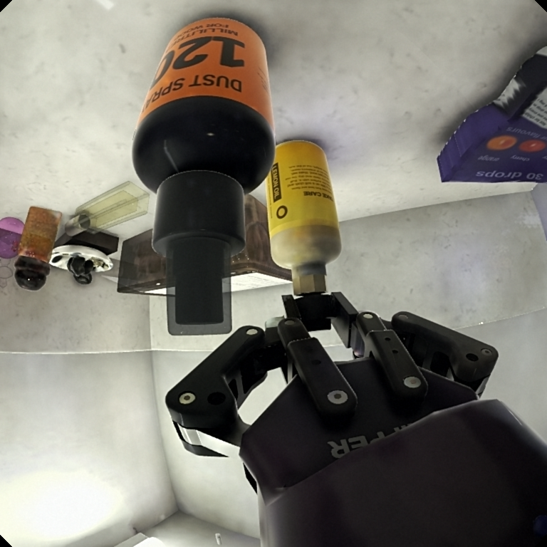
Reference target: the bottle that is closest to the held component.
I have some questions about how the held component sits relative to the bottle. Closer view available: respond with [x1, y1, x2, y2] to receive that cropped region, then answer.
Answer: [270, 260, 370, 360]
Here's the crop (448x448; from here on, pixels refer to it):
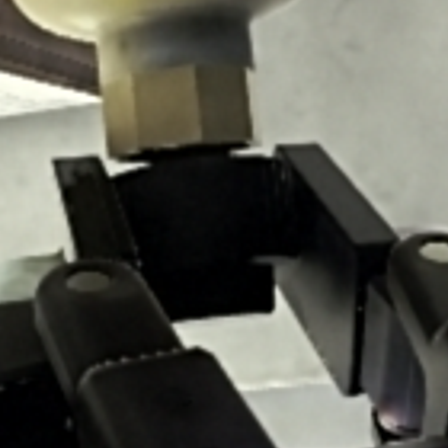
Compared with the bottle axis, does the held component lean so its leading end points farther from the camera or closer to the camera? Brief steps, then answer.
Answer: If it were straight, the held component would be seen about 84° from end-on
It's seen about 79° from end-on
Its tail end leans 84 - 79 = 5° closer to the camera, so its leading end points farther from the camera
Final answer: farther
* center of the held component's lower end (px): x=192, y=176
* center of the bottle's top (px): x=185, y=152
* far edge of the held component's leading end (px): x=194, y=192
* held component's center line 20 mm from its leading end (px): x=208, y=318
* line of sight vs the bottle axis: 83 deg
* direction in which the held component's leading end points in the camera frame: [-0.08, -0.95, 0.29]
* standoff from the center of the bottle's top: 3.3 mm
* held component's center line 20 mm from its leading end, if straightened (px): x=206, y=318
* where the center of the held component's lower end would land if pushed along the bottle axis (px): x=190, y=152
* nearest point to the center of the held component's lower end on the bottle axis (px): x=188, y=176
